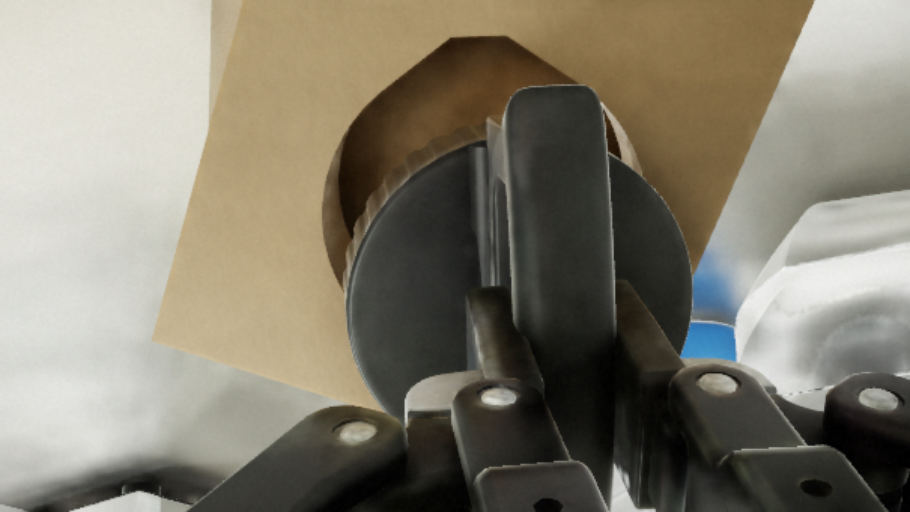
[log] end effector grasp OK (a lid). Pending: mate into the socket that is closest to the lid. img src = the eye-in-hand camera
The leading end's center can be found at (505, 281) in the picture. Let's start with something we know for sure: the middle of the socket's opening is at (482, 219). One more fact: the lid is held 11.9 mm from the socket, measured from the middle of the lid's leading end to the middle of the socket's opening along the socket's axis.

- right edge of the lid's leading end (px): (664, 256)
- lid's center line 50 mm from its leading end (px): (553, 364)
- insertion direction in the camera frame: [0.02, -0.31, 0.95]
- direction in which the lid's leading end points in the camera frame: [-0.09, -0.26, 0.96]
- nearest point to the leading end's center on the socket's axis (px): (484, 233)
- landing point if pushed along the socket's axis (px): (503, 264)
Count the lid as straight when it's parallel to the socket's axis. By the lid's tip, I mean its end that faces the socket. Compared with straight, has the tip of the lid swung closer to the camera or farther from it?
farther
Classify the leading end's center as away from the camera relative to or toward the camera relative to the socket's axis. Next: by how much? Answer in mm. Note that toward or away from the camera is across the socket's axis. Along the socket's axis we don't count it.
away, 11.0 mm
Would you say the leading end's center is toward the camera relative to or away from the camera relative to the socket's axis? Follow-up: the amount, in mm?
away, 11.0 mm
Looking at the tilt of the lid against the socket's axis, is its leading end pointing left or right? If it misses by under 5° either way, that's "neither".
left
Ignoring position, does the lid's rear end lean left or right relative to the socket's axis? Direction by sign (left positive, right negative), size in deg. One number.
-7
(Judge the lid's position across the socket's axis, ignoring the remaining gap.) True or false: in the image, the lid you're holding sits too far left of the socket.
False
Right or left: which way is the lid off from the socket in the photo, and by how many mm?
Right, 3.3 mm
